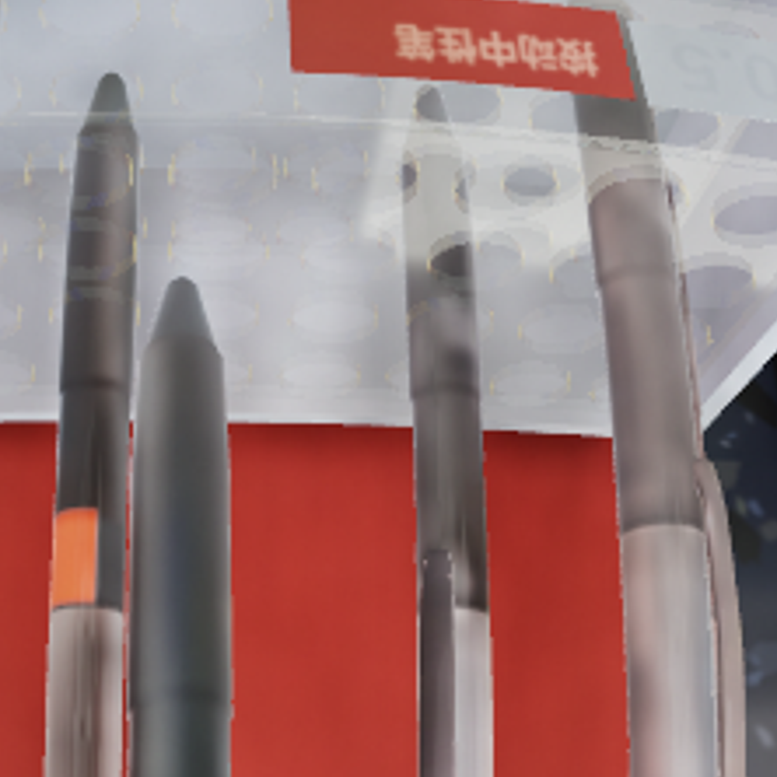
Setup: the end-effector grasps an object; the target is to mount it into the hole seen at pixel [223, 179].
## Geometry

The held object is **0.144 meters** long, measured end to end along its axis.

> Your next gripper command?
Tilt the object's tail end 12 deg away from the camera, pivoting on its leading end. Move the object 0.005 m right and 0.009 m toward the camera. Then slide it straight in.
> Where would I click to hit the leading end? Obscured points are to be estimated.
(181, 282)
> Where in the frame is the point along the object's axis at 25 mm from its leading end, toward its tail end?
(180, 444)
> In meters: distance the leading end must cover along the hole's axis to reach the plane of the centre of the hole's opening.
0.009 m
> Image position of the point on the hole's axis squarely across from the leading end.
(223, 241)
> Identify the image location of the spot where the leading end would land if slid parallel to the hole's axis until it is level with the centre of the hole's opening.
(182, 221)
